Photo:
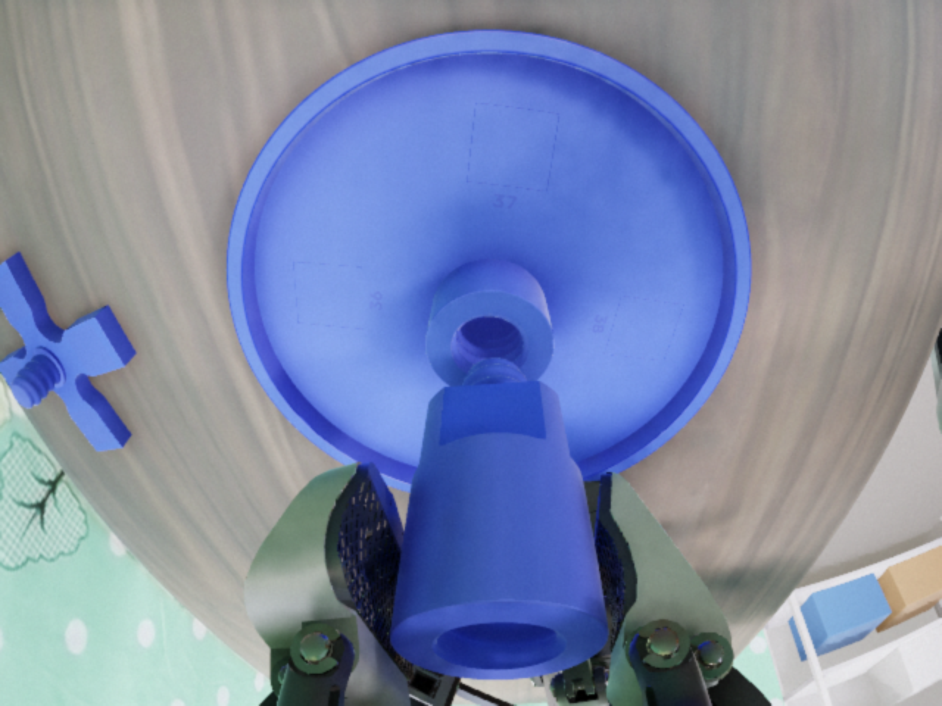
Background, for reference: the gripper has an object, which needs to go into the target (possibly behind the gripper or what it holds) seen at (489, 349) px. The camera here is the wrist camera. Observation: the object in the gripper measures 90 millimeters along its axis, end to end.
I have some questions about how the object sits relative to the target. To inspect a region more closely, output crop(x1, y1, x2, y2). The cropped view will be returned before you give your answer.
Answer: crop(370, 260, 690, 580)
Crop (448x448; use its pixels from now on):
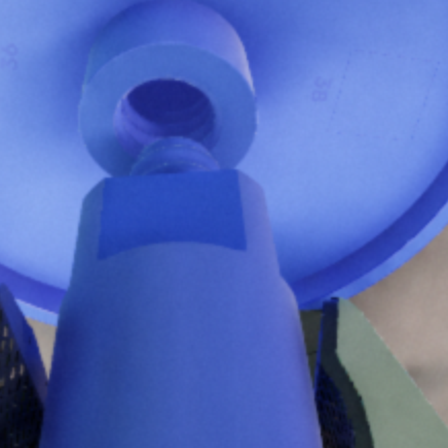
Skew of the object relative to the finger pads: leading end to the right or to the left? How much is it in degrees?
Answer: 1° right
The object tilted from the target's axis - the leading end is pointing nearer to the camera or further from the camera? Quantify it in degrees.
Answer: 1° further
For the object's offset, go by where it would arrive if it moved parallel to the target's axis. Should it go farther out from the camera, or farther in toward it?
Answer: Farther in toward the camera, 5.3 mm.
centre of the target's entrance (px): (167, 124)
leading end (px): (175, 164)
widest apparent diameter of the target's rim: 107 px
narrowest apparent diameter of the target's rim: 89 px
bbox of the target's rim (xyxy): [114, 78, 221, 167]
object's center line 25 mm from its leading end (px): (176, 236)
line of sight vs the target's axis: 34°
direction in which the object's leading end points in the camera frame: [0.02, -0.55, 0.84]
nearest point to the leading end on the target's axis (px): (168, 146)
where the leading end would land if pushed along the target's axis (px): (174, 142)
